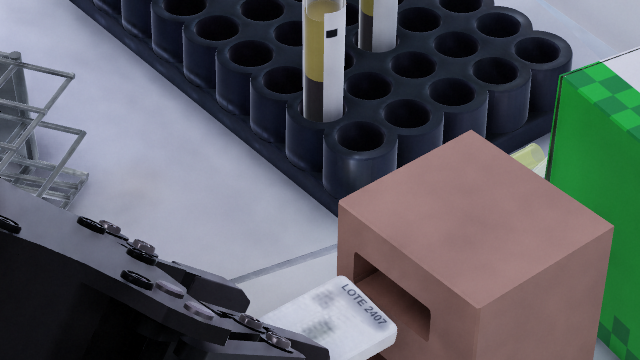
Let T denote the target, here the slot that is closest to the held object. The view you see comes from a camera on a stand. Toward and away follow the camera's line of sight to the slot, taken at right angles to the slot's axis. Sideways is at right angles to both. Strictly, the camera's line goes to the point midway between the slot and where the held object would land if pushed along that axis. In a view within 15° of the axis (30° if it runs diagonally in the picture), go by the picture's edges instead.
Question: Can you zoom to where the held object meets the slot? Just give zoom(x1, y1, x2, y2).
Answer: zoom(250, 180, 430, 360)
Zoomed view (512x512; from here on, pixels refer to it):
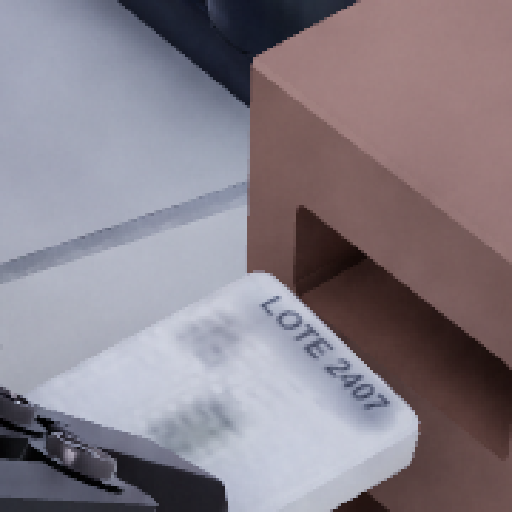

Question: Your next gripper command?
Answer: Roll the held object 8° counterclockwise, as seen from its tail end. Then push it straight in.
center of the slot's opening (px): (401,331)
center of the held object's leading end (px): (342,361)
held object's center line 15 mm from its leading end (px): (196,441)
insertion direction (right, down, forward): [0.76, -0.40, 0.51]
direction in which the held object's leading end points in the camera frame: [0.76, -0.37, 0.53]
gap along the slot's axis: 5.8 mm
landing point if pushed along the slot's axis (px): (397,328)
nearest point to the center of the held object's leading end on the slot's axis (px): (345,363)
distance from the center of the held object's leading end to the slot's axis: 0.4 mm
